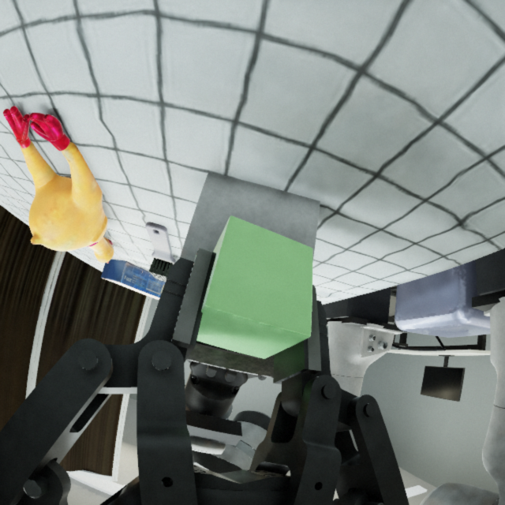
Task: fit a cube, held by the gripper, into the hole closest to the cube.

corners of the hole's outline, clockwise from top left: (205, 268), (275, 284), (260, 359), (187, 342)
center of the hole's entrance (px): (232, 313)
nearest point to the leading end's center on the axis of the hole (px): (234, 310)
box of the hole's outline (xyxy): [187, 268, 275, 359]
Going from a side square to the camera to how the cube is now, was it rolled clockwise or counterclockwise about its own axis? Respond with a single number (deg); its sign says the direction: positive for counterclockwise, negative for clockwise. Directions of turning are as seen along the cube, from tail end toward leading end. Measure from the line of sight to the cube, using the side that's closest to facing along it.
27
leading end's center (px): (234, 310)
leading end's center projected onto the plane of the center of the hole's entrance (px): (231, 313)
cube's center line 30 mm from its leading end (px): (261, 279)
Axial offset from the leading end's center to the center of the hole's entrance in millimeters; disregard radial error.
Hard to tell from nearly end-on: probably 10 to 24 mm. A look from the side would help.
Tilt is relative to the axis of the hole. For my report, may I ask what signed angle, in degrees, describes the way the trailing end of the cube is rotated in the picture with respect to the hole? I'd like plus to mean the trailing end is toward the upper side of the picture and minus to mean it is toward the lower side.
+17°
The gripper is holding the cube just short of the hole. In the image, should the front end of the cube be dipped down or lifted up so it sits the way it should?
up
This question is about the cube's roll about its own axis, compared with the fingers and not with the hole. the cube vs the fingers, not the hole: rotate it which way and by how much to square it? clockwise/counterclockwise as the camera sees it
counterclockwise, 2°
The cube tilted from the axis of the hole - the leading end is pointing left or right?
left
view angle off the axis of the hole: 5°
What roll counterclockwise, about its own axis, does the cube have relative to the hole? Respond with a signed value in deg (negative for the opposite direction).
-2
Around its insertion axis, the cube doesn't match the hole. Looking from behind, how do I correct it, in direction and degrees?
Counter-clockwise by 2°
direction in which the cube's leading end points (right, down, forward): [-0.37, 0.54, 0.76]
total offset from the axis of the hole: 0 mm
